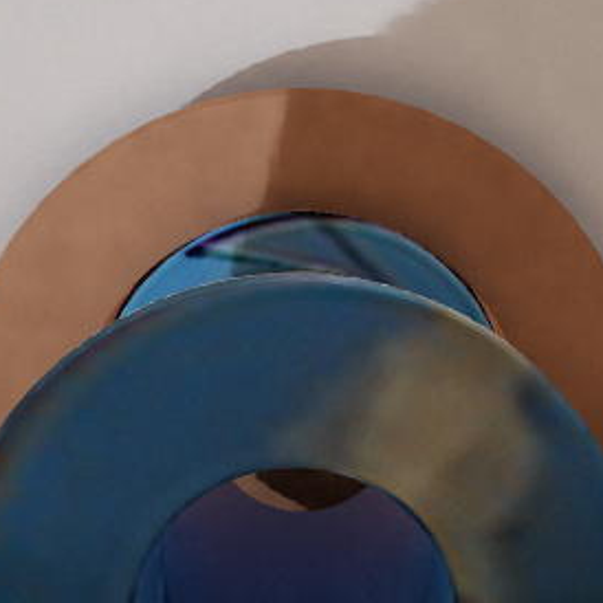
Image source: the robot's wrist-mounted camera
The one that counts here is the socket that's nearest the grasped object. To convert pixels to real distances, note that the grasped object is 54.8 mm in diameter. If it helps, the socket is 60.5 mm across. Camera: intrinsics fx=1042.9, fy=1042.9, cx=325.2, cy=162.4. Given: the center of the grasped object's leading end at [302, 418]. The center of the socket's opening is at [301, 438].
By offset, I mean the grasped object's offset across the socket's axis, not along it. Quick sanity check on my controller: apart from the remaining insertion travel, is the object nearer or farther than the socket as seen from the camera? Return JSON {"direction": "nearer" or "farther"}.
{"direction": "nearer"}
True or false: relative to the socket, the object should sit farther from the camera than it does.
True
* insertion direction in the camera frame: [-0.02, -0.06, 1.00]
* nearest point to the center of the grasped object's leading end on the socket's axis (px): [301, 442]
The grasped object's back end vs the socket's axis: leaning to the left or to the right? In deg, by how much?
0°
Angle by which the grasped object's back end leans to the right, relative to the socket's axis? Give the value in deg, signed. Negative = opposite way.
0
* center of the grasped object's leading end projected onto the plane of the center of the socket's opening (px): [302, 414]
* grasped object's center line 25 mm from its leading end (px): [300, 483]
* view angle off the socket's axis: 18°
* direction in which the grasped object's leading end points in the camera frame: [-0.01, -0.03, 1.00]
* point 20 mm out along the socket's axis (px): [300, 495]
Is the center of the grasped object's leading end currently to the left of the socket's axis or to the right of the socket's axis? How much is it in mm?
0 mm
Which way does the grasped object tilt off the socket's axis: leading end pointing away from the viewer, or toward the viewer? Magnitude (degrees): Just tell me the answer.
2° away
